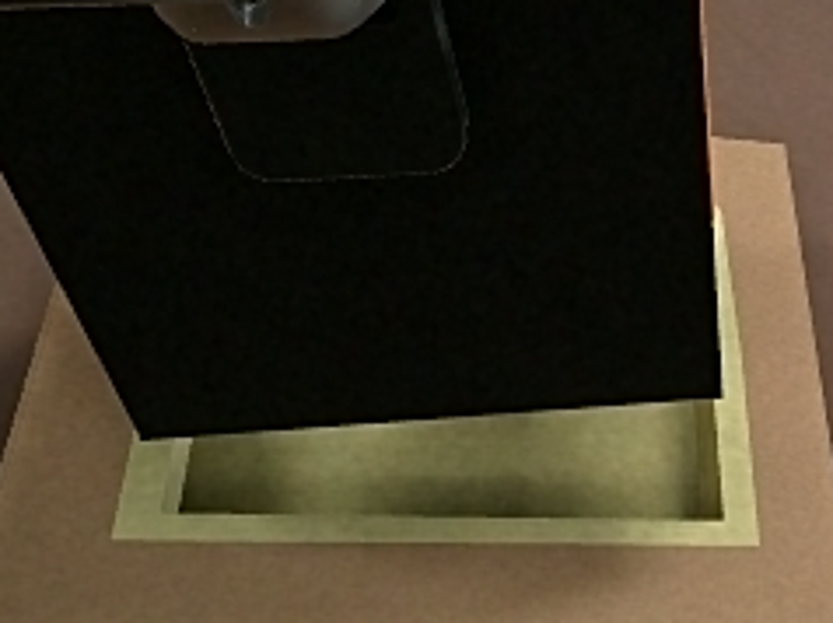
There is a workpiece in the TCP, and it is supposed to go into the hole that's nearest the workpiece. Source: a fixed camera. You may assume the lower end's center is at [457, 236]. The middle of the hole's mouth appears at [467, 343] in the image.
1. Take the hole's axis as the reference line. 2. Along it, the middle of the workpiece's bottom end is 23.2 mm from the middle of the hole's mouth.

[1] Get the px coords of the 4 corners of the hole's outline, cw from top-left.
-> [227, 178], [698, 218], [726, 520], [157, 513]
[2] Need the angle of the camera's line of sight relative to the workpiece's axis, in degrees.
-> 43 deg
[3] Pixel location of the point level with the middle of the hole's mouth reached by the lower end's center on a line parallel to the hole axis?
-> [446, 352]
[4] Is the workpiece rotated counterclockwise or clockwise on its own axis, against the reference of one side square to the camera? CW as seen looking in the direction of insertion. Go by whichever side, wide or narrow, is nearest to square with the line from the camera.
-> Clockwise
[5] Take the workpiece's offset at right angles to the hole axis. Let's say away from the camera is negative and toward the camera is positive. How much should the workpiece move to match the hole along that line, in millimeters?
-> -2.0 mm
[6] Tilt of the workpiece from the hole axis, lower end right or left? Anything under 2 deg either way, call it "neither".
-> Right
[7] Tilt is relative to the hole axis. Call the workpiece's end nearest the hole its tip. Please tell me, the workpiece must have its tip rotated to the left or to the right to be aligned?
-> To the left.
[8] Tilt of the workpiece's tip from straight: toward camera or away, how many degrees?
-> Away, 6°
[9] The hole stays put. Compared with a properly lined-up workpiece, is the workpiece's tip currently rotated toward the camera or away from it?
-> The tip is rotated 6° away from the camera.
